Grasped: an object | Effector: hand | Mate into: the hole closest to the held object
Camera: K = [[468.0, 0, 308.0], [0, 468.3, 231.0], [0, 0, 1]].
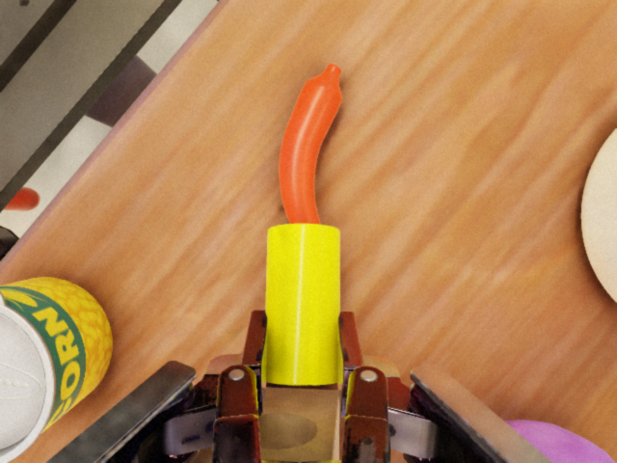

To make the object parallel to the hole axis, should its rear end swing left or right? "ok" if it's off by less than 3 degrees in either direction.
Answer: ok
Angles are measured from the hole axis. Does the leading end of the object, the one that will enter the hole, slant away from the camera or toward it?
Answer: toward
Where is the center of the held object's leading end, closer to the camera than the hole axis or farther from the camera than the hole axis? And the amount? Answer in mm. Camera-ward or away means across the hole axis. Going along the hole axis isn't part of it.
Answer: 0.5 mm closer
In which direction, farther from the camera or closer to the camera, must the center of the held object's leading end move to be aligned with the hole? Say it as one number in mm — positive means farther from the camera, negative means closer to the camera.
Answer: 0.5
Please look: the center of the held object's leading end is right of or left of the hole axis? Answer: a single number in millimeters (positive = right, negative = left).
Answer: 9.2
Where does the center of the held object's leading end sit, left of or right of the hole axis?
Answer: Right
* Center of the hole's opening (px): (278, 429)
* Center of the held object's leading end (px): (301, 380)
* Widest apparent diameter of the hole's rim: 79 px
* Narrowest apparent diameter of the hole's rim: 36 px
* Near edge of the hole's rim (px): (276, 449)
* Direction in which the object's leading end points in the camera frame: [-0.01, 0.98, -0.19]
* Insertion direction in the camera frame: [0.00, 1.00, 0.04]
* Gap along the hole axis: 19.5 mm
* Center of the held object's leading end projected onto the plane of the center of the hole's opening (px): (301, 429)
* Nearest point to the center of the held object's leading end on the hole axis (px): (278, 380)
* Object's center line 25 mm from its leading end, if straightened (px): (302, 316)
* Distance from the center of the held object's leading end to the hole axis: 9.2 mm
